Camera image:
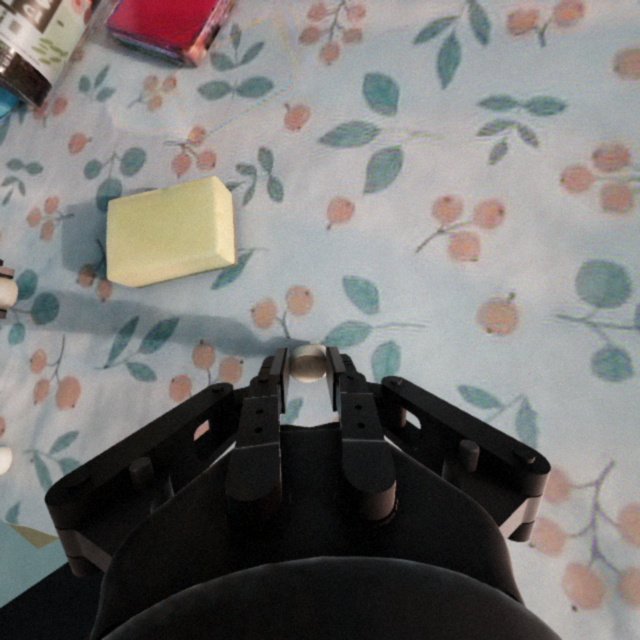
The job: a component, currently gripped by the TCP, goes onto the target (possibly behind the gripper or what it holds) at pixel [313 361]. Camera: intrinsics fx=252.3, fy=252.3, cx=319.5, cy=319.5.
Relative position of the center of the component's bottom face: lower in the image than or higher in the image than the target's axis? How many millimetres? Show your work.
Leading end at (307, 359), target at (313, 361)
Gap along the axis ≈ 10.3 mm
Pushed straight on, it lands at (311, 358)
Its miss has a component of 2.6 px toward the top of the picture
Scale that way ≈ 1.46 px/mm
Offset = 2.6 / 1.46 = 1.8 mm
=> higher, 1.8 mm
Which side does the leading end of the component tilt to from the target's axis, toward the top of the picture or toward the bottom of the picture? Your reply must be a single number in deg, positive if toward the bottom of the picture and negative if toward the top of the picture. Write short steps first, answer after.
Leading end at (307, 359)
10 mm back along its center line: (307, 369)
If it were straight, that would be at (303, 359)
The difference has a component of 10.3 px toward the bottom of the picture
At about 1.64 px/mm, that's 10.3 / 1.64 = 6.3 mm
Its rear end leans asin(6.3 / 10) = 39° that way, so its leading end points toward the top of the picture
=> -39
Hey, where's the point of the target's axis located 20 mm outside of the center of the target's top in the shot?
(306, 362)
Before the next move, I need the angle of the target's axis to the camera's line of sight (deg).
13°
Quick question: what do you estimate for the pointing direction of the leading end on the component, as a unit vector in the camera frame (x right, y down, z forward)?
[-0.06, -0.52, 0.85]
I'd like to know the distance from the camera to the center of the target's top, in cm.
17.7 cm
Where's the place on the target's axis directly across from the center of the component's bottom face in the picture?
(309, 361)
